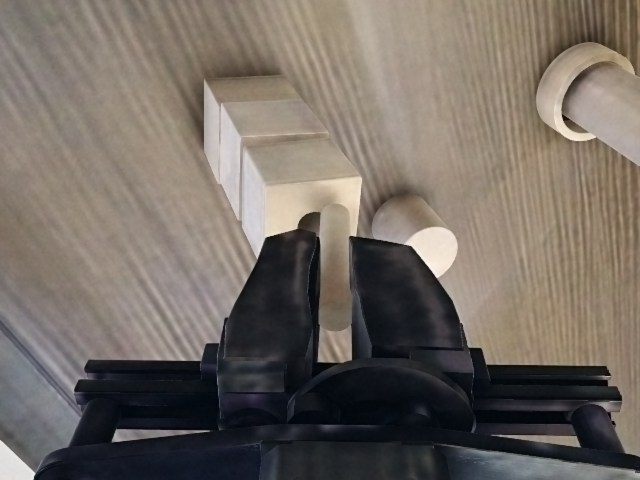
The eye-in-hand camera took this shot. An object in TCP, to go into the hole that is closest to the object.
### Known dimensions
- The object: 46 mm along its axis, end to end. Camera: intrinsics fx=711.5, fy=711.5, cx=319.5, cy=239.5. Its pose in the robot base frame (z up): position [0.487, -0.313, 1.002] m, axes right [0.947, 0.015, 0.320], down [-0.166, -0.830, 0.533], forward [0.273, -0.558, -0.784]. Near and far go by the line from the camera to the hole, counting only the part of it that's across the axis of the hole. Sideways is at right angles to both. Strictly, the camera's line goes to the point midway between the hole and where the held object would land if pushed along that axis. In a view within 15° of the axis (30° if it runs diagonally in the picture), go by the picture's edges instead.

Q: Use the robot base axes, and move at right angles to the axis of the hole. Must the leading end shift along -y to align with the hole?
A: Yes

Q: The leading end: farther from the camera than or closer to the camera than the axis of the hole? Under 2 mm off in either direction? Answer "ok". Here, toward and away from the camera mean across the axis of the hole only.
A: Closer

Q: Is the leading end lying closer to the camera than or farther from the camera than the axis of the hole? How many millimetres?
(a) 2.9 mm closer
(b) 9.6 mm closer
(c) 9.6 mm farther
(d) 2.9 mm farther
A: a

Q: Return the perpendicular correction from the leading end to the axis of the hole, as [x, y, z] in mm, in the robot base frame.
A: [-4.8, -5.9, 0.0]

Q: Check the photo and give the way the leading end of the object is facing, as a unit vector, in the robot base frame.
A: [0.34, -0.03, -0.94]

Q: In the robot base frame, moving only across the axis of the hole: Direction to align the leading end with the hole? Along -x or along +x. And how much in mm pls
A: 4.8 mm -x

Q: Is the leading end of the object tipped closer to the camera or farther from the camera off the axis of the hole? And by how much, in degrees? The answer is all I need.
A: 11° farther

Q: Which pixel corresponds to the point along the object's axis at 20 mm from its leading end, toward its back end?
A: (335, 254)

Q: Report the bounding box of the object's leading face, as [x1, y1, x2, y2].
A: [320, 202, 350, 228]

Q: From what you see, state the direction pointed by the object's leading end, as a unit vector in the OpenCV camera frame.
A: [0.02, -0.53, 0.85]

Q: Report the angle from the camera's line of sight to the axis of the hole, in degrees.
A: 37

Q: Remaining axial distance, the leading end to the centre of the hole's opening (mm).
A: 5.6 mm

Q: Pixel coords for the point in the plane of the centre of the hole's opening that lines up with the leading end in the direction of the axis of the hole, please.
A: (328, 206)

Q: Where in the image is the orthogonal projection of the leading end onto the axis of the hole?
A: (319, 235)

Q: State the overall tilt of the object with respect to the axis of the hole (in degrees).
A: 20
